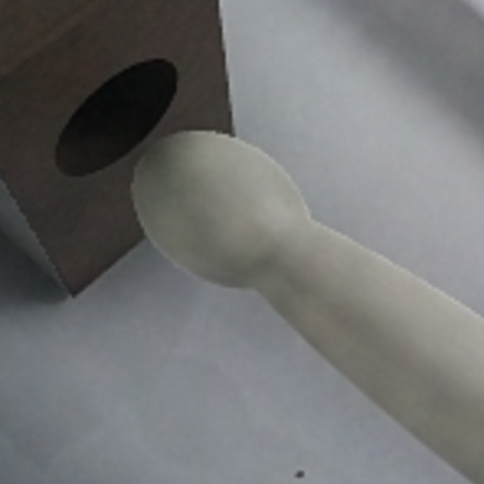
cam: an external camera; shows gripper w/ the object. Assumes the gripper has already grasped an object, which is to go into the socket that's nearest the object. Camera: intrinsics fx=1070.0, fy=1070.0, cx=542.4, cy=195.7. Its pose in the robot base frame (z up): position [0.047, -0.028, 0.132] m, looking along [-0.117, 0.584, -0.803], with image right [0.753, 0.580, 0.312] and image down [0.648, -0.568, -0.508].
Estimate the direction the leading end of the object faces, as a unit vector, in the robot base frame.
[-0.99, -0.10, -0.02]

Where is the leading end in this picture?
[147, 154]

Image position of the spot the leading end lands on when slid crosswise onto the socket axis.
[146, 143]

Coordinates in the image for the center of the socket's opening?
[119, 118]

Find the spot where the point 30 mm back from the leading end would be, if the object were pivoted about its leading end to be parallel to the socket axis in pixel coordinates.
[361, 348]

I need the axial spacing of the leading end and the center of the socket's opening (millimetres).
4 mm

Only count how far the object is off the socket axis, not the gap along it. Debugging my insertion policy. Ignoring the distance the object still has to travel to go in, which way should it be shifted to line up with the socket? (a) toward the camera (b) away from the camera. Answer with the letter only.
a

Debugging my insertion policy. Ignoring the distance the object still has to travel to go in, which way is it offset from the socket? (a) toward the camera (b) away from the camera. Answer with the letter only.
b

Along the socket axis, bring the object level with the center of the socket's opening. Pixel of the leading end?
[120, 130]

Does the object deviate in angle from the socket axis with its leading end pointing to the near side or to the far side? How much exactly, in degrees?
near side, 1°

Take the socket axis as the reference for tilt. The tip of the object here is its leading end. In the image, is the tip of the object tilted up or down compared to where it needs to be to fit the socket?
down

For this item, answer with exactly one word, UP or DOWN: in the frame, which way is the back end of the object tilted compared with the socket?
UP

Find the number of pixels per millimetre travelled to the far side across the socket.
4.5

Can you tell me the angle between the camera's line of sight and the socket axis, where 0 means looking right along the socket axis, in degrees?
65°

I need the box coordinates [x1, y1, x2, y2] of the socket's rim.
[54, 59, 178, 176]

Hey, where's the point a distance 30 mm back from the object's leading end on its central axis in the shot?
[381, 326]

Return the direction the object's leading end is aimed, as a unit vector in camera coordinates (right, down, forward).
[-0.81, -0.58, 0.07]
